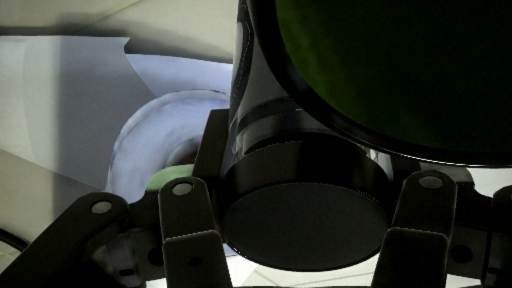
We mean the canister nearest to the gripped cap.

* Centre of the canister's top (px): [305, 151]
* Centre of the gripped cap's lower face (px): [305, 193]
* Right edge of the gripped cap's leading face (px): [390, 194]
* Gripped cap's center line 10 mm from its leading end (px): [305, 225]
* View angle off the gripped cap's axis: 55 degrees
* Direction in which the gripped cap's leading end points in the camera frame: [0.05, -0.77, 0.63]
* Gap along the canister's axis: 13.1 mm
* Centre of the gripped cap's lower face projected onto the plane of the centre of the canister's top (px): [305, 151]
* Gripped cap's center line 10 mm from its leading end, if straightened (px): [305, 228]

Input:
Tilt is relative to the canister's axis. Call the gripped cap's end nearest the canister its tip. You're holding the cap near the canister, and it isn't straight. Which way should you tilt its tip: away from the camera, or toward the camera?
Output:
toward

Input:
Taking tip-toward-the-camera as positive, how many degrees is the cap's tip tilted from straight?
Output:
-7 degrees
